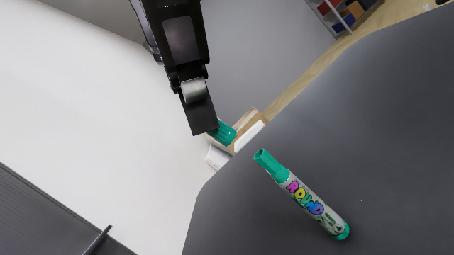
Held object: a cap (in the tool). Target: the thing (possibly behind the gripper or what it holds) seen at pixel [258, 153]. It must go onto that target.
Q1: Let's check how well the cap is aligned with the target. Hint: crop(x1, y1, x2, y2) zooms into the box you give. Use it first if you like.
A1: crop(200, 90, 300, 190)
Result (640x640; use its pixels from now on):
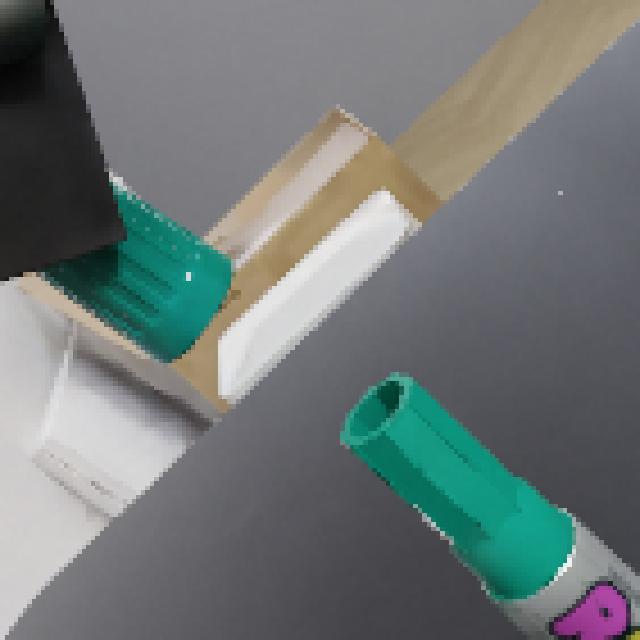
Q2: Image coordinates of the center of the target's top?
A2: (375, 409)
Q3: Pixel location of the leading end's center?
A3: (197, 311)
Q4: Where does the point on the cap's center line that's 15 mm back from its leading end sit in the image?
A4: (107, 249)
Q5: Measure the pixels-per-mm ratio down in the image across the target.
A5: 7.4
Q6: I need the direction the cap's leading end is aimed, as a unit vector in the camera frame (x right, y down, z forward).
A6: [0.80, 0.56, 0.22]
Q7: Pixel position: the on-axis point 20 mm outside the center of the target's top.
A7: (271, 311)
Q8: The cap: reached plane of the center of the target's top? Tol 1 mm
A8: No
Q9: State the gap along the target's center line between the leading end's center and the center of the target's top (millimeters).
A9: 26.0 mm
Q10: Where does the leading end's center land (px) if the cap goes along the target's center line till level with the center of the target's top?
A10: (329, 434)
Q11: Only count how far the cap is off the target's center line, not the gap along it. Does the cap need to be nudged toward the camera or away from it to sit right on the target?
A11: Toward it
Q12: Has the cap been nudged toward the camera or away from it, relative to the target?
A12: Away from it
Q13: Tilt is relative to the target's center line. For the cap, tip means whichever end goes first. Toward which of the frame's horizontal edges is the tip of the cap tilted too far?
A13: Toward the top edge
